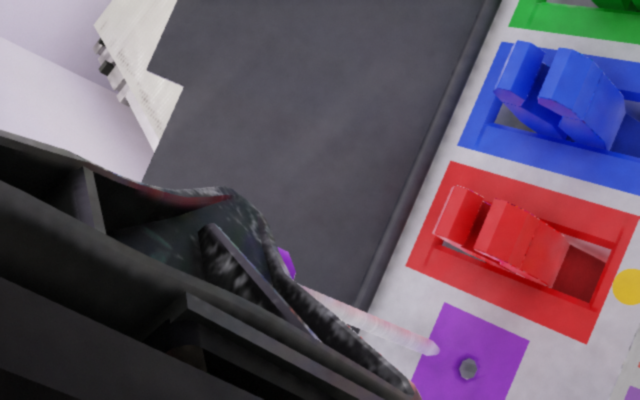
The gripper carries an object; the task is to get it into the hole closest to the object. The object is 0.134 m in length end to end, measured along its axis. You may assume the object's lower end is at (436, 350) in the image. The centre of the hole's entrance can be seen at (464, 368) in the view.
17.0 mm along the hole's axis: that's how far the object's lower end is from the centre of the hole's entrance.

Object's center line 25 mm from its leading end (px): (385, 329)
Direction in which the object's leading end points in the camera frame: [0.70, 0.37, 0.61]
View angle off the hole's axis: 29°
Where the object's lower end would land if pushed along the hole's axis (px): (462, 358)

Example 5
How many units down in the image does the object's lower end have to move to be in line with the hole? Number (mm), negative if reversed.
2.7

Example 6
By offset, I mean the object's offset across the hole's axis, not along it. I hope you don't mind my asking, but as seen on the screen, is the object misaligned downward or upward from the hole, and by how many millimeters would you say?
Upward, 2.7 mm

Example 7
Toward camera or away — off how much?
1.8 mm away from the camera.

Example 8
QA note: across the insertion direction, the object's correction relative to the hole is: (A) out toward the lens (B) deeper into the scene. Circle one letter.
A

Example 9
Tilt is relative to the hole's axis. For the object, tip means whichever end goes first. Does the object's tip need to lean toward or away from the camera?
It needs to lean away from the camera.

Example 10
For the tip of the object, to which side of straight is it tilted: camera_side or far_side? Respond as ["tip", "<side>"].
["tip", "camera_side"]

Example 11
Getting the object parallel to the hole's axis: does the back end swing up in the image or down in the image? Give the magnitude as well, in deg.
4° down
